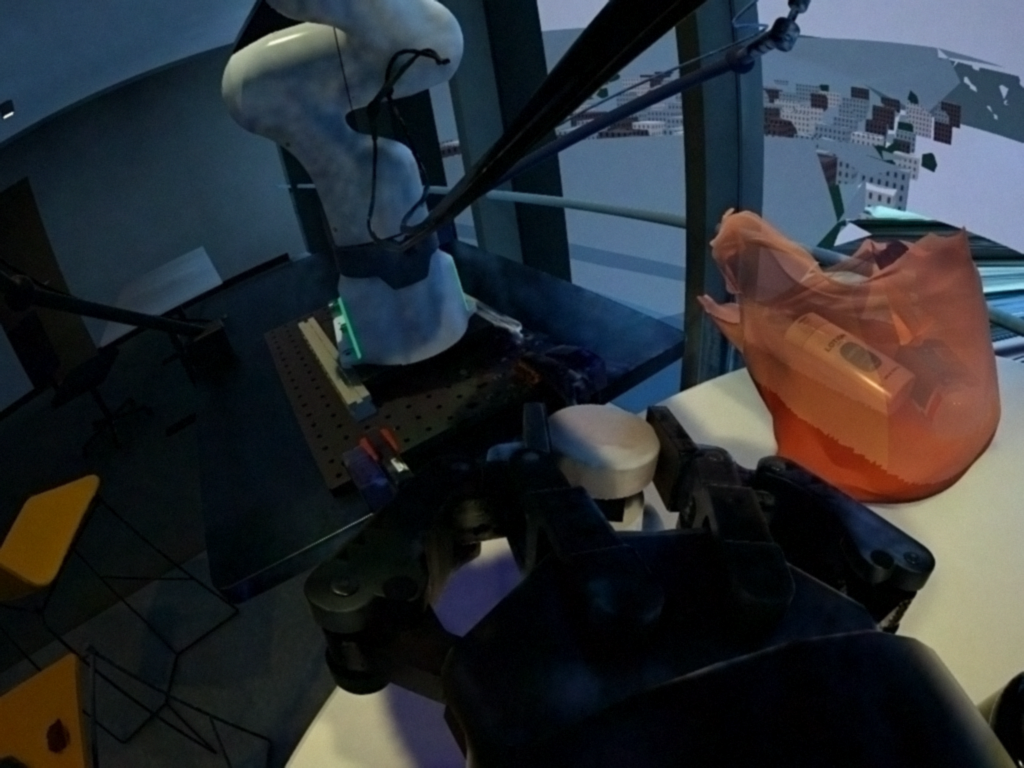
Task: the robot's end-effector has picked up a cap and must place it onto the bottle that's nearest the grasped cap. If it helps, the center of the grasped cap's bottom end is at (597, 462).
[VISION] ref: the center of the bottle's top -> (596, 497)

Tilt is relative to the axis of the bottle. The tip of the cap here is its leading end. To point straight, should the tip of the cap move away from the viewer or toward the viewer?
away
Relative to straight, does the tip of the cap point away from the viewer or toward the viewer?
toward
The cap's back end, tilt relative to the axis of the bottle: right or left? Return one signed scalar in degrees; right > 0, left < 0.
9
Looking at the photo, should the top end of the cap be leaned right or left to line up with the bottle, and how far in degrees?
Left, 9°
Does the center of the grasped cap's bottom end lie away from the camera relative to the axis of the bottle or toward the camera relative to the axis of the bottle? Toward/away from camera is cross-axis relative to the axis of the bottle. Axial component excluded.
away
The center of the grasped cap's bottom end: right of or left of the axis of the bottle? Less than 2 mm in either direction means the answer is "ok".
ok
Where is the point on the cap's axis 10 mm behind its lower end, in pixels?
(601, 438)
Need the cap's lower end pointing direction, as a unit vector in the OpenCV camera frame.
[-0.05, 0.89, 0.45]
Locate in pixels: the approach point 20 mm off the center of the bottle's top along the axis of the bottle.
(595, 458)
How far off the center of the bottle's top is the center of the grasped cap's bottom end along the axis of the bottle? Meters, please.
0.0165 m
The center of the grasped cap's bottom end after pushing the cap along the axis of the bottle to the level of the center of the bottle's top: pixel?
(597, 494)
